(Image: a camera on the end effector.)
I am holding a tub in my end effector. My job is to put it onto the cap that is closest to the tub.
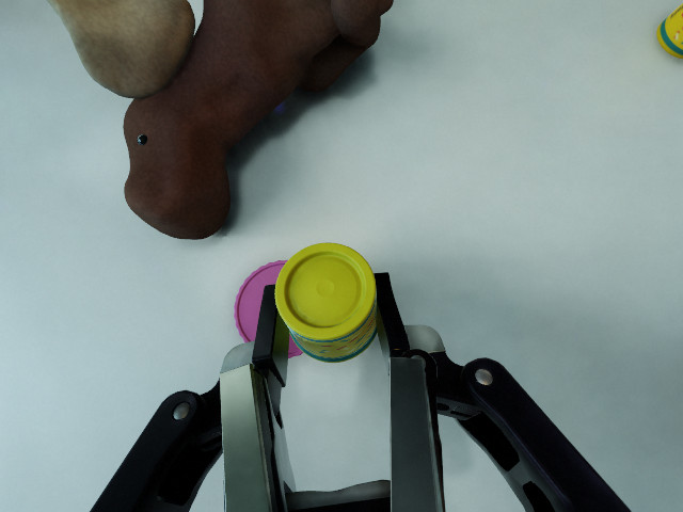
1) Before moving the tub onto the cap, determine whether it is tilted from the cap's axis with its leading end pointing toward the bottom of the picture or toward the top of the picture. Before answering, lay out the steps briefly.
Leading end at (334, 314)
30 mm back along its center line: (329, 299)
If it were straight, that would be at (337, 316)
The difference has a component of 17.5 px toward the top of the picture
At about 2.44 px/mm, that's 17.5 / 2.44 = 7.2 mm
Its rear end leans asin(7.2 / 30) = 14° that way, so its leading end points toward the bottom of the picture
Answer: down

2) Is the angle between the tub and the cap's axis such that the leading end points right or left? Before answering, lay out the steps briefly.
Leading end at (334, 314)
30 mm back along its center line: (329, 299)
If it were straight, that would be at (337, 316)
The difference has a component of 8.6 px left
At about 2.41 px/mm, that's 8.6 / 2.41 = 3.6 mm
Its rear end leans asin(3.6 / 30) = 7° that way, so its leading end points right
Answer: right
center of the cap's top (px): (284, 308)
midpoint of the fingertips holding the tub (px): (329, 290)
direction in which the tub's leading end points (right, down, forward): [0.05, 0.40, 0.91]
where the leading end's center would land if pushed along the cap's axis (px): (333, 314)
